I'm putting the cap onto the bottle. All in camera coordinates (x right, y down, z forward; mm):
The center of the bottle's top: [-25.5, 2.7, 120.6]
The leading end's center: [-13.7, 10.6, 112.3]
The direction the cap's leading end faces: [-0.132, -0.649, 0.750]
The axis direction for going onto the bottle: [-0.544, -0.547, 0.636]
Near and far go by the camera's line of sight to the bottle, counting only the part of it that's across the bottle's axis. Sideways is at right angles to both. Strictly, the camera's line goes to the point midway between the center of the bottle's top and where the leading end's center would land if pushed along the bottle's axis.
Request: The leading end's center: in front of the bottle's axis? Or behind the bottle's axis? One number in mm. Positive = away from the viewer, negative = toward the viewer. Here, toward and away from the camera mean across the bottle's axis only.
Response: 2
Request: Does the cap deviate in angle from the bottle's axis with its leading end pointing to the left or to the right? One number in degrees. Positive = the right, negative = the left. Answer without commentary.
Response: 24
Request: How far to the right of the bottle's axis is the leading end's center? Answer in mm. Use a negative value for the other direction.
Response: 3
